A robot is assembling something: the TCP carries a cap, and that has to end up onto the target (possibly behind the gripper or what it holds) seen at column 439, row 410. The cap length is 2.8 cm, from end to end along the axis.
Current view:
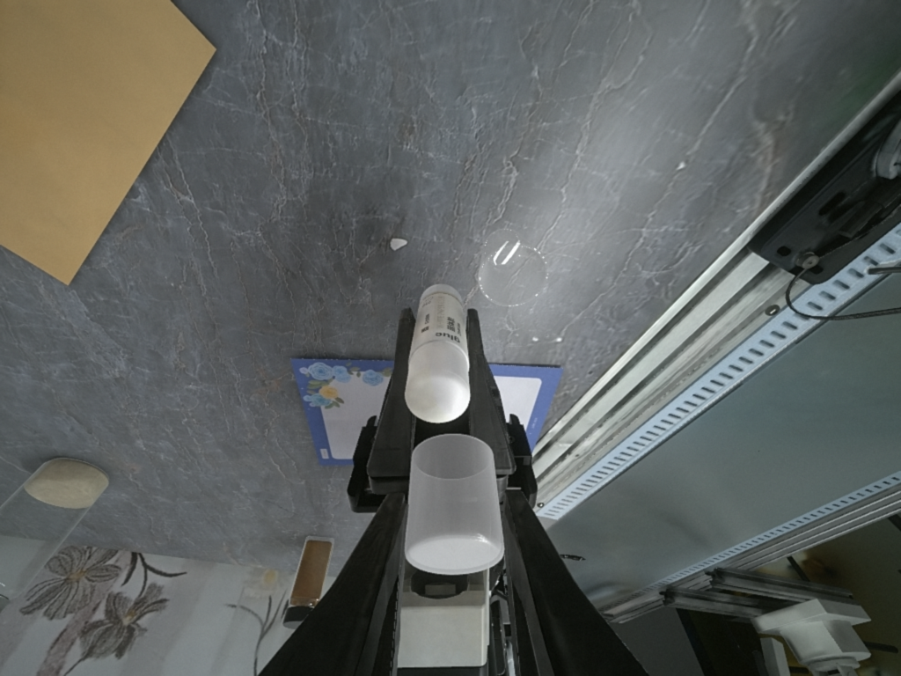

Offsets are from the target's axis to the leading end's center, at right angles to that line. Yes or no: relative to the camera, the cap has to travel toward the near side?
Yes

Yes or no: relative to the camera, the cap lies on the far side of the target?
Yes

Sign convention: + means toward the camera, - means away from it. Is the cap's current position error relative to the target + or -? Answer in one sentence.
The error is -.

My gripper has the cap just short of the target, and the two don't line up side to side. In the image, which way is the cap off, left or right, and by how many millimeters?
Right, 4.4 mm
